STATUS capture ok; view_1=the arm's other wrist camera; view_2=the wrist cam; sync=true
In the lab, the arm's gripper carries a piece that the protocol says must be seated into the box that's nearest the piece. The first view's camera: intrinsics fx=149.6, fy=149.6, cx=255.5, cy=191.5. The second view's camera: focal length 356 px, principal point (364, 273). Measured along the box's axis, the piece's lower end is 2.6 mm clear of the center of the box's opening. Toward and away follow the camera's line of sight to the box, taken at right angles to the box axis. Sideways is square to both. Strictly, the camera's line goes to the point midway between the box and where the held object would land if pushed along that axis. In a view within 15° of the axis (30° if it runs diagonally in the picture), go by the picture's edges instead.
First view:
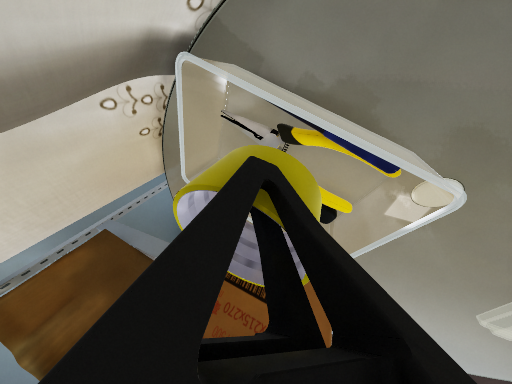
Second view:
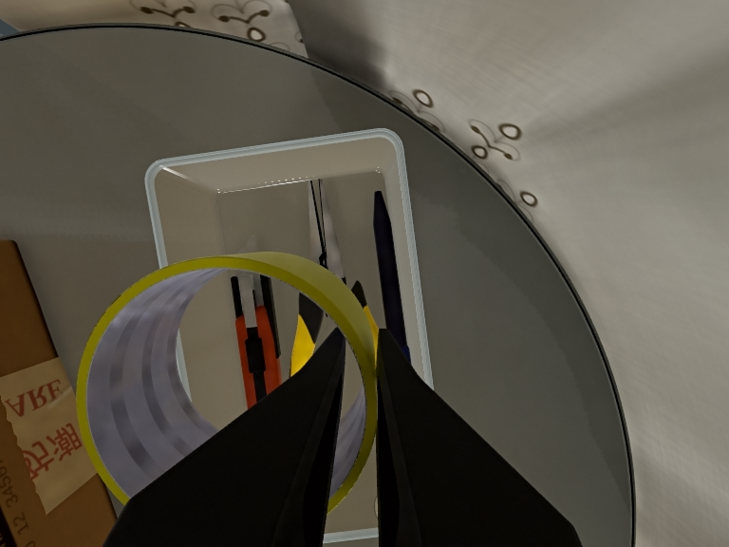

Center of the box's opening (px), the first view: (270, 186)
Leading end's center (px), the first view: (263, 197)
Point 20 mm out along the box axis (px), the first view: (260, 203)
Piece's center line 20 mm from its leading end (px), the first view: (252, 215)
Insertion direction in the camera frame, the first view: [0.41, -0.56, 0.72]
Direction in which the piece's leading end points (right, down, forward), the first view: [0.40, -0.58, 0.72]
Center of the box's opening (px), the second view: (300, 352)
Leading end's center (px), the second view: (270, 355)
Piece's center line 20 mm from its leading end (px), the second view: (255, 373)
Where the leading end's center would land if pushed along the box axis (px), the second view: (272, 353)
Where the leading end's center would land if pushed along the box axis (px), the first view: (264, 196)

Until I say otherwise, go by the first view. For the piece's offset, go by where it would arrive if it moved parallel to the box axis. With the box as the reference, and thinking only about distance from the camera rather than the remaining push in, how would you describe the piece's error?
Further from the camera than the target

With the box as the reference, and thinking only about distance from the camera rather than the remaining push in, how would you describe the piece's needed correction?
Closer to the camera

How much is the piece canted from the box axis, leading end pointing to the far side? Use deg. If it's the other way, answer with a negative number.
0

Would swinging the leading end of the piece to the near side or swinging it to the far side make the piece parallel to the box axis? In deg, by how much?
0 deg

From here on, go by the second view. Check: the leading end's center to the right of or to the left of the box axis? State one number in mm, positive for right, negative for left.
-11

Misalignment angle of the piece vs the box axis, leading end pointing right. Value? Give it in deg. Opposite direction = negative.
0
